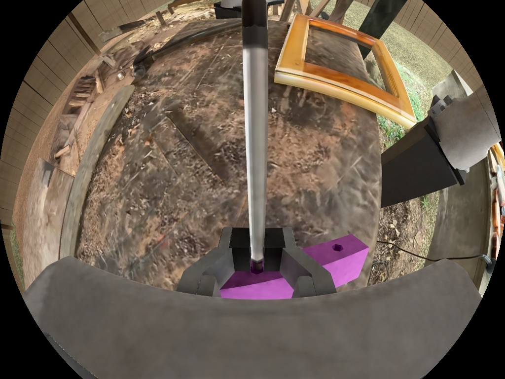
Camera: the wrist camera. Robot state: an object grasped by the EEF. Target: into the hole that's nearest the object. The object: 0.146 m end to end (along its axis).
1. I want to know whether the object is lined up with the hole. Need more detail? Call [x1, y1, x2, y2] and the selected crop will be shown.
[220, 210, 320, 310]
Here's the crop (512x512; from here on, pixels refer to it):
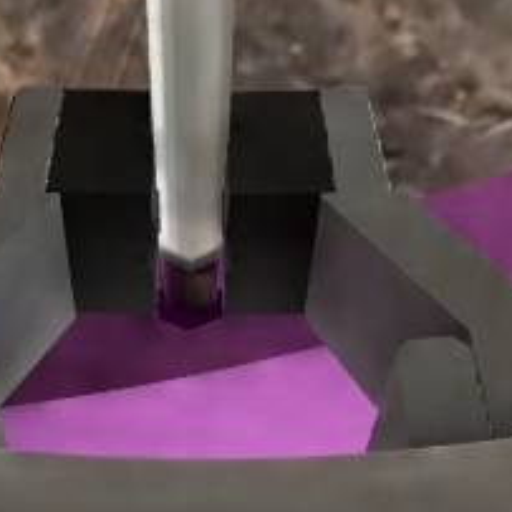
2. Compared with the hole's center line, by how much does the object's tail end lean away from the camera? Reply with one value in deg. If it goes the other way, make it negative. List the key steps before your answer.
If it were straight, the object would be seen about 46° from end-on
It's seen about 29° from end-on
Its tail end leans 46 - 29 = 17° closer to the camera, so its leading end points farther from the camera
Final answer: -17
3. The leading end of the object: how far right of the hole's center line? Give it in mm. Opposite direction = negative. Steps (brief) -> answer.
Leading end at (191, 294), hole at (189, 303)
Gap along the axis ≈ 1.4 mm
Pushed straight in, it lands at (191, 301)
Its miss has a component of 2.2 px right
Scale that way ≈ 7.76 px/mm
Offset = 2.2 / 7.76 = 0.3 mm
Final answer: 0.3
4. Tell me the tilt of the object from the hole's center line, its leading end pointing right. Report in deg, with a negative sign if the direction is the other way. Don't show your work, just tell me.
-1
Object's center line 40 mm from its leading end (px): (191, 89)
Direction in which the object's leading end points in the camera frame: [0.02, 0.81, 0.58]
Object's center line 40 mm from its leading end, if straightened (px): (180, 17)
